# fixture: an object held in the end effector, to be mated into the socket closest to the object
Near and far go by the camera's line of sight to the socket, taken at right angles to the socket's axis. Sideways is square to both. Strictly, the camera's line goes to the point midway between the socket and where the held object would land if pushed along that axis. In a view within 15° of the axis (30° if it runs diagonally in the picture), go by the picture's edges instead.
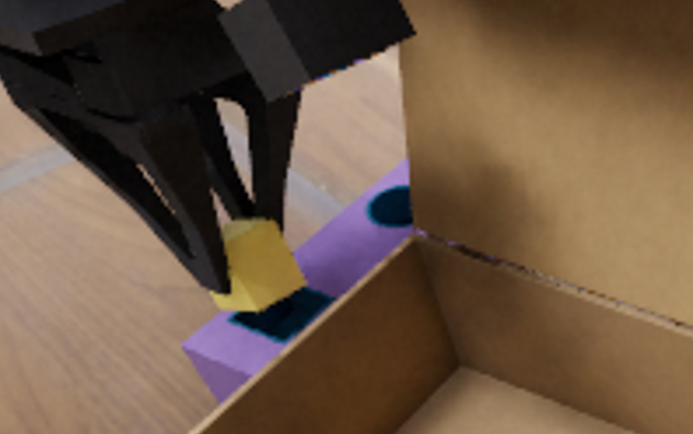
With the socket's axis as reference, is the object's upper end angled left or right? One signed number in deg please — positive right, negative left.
-1
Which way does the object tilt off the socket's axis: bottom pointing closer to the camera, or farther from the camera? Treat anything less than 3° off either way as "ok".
Closer
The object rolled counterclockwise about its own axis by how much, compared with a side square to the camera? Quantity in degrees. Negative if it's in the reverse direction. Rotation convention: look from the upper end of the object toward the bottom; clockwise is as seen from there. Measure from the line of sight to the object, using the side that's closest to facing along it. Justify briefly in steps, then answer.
Across its bottom, its midline runs from (238, 312) to (289, 283)
Square to the camera, that would run from (232, 309) to (295, 285)
So it's rolled about 29° counterclockwise
So: 29
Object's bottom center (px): (264, 297)
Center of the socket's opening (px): (281, 309)
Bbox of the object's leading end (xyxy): [220, 283, 308, 312]
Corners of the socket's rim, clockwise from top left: (230, 319), (278, 279), (331, 299), (283, 341)
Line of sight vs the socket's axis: 56°
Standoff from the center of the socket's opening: 8.3 mm
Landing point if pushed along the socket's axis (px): (273, 315)
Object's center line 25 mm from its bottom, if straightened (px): (234, 241)
